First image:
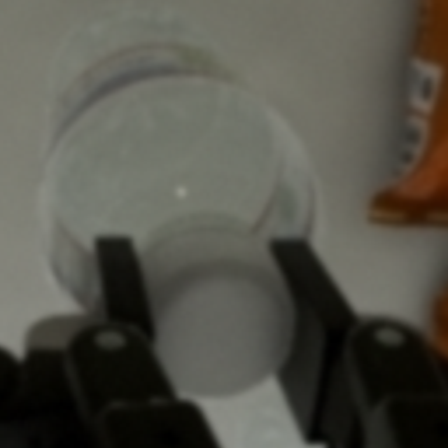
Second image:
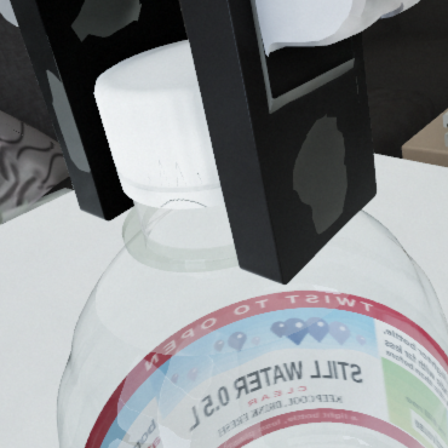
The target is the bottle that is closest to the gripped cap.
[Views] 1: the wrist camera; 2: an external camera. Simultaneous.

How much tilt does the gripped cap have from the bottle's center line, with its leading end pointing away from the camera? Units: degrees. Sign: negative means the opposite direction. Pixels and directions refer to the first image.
-1.9
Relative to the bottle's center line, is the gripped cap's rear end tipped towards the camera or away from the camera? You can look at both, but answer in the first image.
away
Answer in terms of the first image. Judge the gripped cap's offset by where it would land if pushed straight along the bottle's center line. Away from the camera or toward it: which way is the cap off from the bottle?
toward
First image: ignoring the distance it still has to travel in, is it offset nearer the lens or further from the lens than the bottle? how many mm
nearer the lens, 2 mm
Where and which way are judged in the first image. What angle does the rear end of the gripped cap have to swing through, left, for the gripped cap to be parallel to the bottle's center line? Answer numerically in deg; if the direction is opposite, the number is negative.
0.3
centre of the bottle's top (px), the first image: [202, 289]
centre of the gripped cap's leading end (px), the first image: [203, 294]
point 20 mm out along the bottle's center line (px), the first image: [218, 339]
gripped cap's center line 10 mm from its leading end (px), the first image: [212, 320]
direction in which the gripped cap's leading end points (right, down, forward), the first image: [0.00, -0.36, 0.93]
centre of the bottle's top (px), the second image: [227, 200]
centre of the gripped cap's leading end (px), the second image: [223, 155]
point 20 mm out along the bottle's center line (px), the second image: [197, 66]
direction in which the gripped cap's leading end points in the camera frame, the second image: [0.14, 0.91, 0.38]
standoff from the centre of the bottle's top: 6 mm
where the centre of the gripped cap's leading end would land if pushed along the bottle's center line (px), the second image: [231, 193]
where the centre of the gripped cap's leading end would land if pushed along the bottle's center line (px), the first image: [198, 280]
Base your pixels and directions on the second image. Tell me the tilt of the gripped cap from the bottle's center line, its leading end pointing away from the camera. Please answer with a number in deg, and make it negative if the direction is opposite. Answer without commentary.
1.8
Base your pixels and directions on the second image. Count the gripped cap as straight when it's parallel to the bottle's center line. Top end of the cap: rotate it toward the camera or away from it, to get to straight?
Away
